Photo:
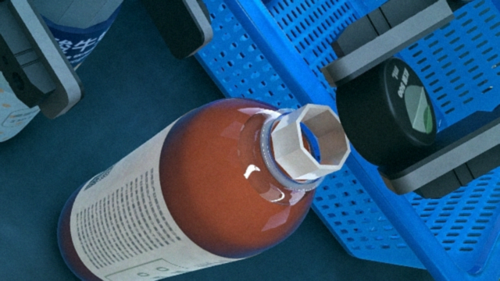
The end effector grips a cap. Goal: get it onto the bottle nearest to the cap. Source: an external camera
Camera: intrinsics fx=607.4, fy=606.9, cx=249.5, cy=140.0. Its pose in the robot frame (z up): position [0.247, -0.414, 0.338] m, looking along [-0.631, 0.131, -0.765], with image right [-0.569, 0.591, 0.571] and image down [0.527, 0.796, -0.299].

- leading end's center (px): (364, 120)
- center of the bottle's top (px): (324, 136)
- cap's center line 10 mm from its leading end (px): (391, 108)
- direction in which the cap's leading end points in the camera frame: [-0.71, 0.35, 0.61]
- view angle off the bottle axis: 46.5°
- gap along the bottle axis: 0.0226 m
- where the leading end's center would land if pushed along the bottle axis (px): (317, 142)
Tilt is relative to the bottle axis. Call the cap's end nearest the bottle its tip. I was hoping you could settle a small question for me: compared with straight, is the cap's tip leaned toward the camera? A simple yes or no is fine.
Yes
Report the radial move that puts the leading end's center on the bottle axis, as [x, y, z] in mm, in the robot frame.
[-4.0, 0.3, 0.0]
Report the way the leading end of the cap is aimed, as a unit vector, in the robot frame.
[0.21, -0.06, -0.98]
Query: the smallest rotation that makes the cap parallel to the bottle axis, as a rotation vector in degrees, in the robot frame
[4, 12, 0]
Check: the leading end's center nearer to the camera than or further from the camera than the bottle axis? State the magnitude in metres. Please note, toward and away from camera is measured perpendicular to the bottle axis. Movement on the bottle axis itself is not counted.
0.0040 m nearer
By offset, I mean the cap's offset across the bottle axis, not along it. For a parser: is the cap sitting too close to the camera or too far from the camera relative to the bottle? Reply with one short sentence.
It is too close to the camera.
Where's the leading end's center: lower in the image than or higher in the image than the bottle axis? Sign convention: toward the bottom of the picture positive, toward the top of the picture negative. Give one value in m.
+0.0008
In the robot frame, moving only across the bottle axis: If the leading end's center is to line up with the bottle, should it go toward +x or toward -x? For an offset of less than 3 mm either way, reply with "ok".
-x
